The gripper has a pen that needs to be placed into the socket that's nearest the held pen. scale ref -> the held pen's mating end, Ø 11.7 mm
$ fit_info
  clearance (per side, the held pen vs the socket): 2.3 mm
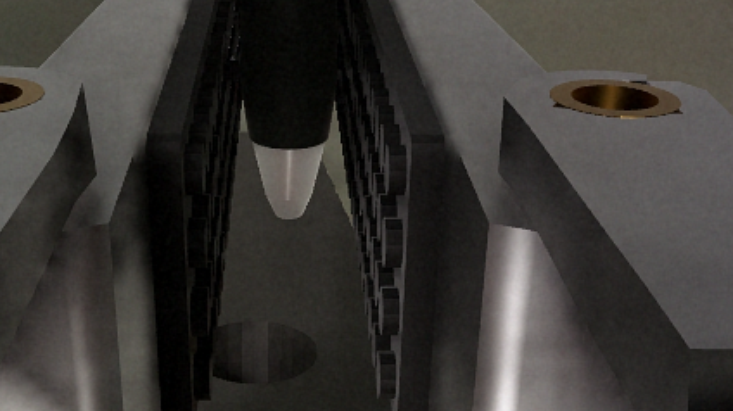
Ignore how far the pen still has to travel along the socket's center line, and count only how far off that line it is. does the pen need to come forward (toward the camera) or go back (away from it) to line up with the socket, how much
forward, 3 mm
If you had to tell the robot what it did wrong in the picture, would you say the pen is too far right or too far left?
I'd say it's too far right.
